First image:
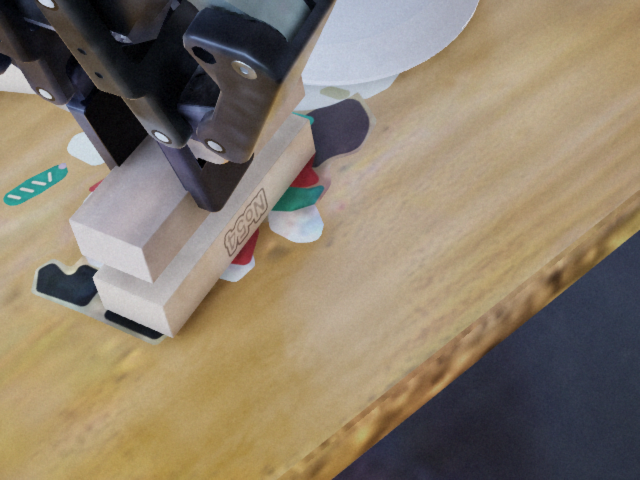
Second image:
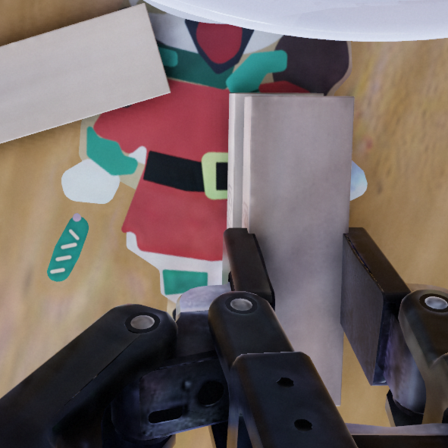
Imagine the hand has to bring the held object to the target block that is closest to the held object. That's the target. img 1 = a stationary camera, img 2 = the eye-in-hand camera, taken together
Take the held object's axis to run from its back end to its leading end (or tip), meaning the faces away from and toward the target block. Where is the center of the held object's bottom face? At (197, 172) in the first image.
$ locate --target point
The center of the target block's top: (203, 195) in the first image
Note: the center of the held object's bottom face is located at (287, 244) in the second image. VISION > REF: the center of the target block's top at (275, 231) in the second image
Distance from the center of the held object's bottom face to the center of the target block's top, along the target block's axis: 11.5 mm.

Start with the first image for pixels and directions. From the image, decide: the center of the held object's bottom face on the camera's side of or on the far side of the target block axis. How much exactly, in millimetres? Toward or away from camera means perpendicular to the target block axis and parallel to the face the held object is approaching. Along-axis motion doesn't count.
1.6 mm to the camera's side

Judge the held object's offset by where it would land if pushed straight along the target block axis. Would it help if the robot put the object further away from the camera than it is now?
Yes

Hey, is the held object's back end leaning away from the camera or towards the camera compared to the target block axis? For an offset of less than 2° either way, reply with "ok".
ok
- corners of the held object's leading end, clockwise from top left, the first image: (236, 72), (306, 95), (153, 284), (81, 254)
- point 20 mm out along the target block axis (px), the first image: (189, 147)
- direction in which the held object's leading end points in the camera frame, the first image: [0.14, 0.65, 0.75]
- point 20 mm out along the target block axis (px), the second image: (289, 248)
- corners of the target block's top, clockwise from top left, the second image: (234, 91), (325, 92), (313, 360), (228, 361)
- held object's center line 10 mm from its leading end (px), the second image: (294, 253)
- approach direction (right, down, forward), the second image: [-0.02, -0.17, 0.98]
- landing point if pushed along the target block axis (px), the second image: (279, 235)
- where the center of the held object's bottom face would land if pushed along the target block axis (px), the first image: (205, 199)

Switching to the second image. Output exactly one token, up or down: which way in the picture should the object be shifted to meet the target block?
up

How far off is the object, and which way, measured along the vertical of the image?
1.1 mm toward the bottom
